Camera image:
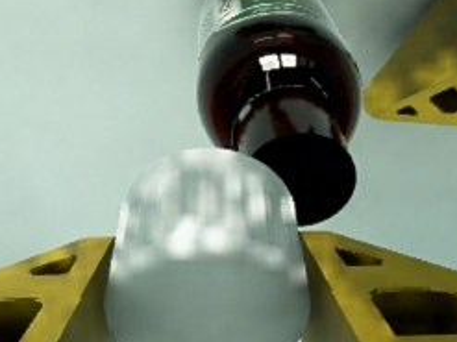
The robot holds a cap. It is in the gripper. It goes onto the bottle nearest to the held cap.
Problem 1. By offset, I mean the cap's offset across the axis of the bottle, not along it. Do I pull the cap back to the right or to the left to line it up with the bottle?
right
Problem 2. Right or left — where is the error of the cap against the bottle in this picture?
Left
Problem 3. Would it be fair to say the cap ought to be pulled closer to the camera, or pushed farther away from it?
pushed
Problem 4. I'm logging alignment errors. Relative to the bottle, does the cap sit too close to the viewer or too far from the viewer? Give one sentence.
It sits too close to the viewer.
